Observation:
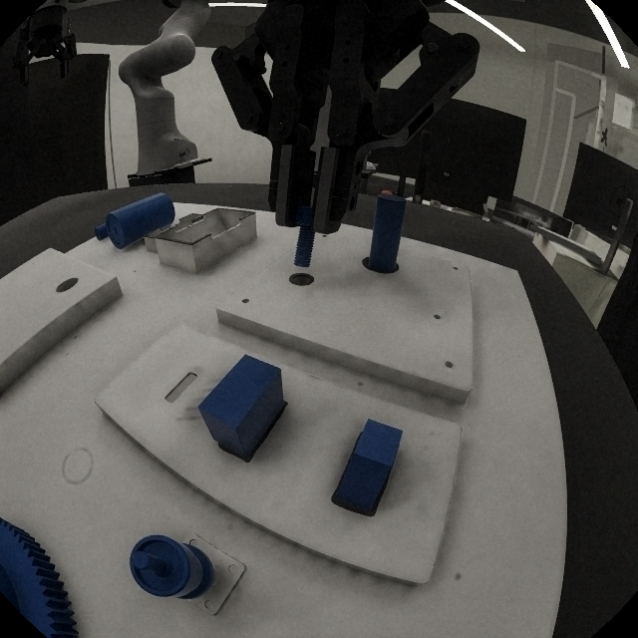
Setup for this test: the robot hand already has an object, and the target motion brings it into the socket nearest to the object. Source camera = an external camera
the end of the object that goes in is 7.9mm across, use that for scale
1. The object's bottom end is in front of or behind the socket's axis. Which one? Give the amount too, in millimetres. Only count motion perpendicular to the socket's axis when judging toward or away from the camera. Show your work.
Lower end at [301, 265], socket at [301, 279]
Gap along the axis ≈ 9.8 mm
Pushed straight in, it lands at [301, 283]
Its miss has a component of 3.9 px toward the viewer
Scale that way ≈ 1.01 px/mm
Offset = 3.9 / 1.01 = 3.9 mm
Answer: In front, 3.9 mm
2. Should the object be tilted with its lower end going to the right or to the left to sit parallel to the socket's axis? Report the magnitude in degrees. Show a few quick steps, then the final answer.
Lower end at [301, 265]
20 mm back along its center line: [308, 224]
If it were straight, that would be at [302, 225]
The difference has a component of 6.5 px to the right
At about 2.21 px/mm, that's 6.5 / 2.21 = 2.9 mm
Its top leans asin(2.9 / 20) = 8° that way, so its lower end points to the left
Answer: Right, 8 degrees
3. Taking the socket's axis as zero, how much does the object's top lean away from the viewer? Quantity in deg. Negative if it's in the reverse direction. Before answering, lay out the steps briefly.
If it were straight, the object would be seen about 63° from end-on
It's seen about 79° from end-on
Its top leans 79 - 63 = 16° away from the viewer, so its lower end points toward the viewer
Answer: 16
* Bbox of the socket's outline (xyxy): [292, 274, 310, 283]
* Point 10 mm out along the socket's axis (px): [301, 261]
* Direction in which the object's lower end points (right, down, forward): [-0.17, 0.92, 0.35]
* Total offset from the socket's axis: 3.9 mm
